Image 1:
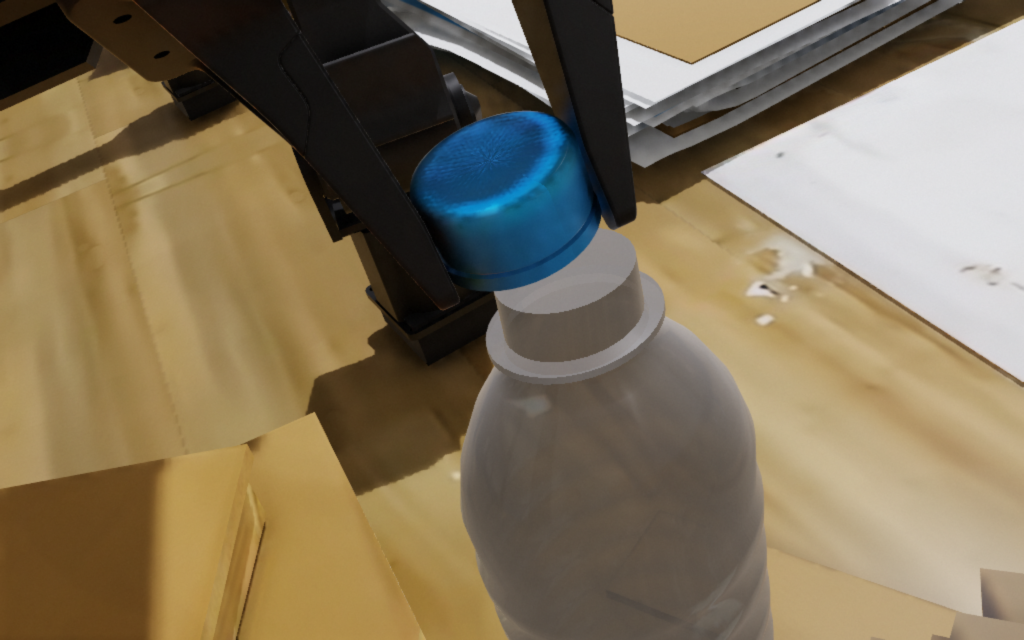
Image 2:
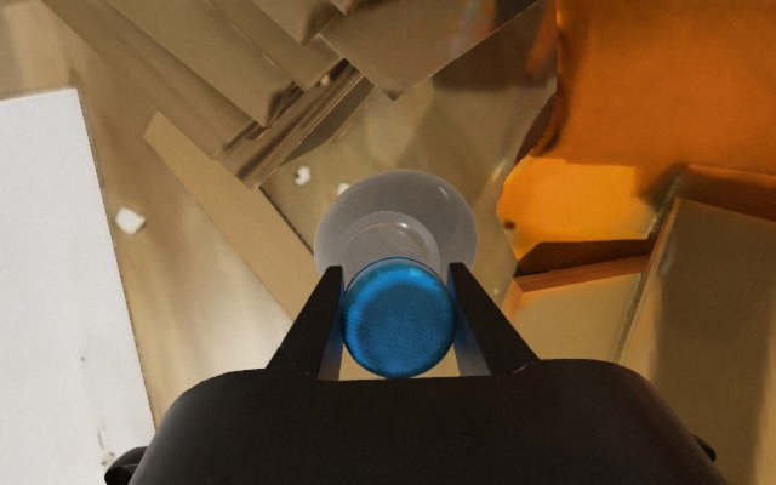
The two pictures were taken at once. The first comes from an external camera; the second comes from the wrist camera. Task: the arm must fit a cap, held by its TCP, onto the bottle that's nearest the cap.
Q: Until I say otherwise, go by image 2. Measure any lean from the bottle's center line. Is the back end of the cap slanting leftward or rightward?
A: It slants rightward.

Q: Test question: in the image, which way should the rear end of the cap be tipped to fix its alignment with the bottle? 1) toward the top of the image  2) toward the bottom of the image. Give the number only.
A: 2

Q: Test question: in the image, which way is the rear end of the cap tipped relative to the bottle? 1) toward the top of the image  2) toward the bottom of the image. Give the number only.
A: 1

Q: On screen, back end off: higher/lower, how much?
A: Higher, 6°

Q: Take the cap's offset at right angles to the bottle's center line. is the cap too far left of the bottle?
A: no

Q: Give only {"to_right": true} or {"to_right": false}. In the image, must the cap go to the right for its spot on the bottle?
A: {"to_right": false}

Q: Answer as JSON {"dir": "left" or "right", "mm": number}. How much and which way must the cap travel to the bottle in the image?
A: {"dir": "left", "mm": 4.6}

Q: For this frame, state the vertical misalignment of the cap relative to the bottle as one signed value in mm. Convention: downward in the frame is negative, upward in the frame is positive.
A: -11.1 mm

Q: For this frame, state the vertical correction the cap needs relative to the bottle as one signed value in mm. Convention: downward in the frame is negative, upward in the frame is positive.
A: +11.1 mm

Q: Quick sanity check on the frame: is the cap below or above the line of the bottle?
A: Below
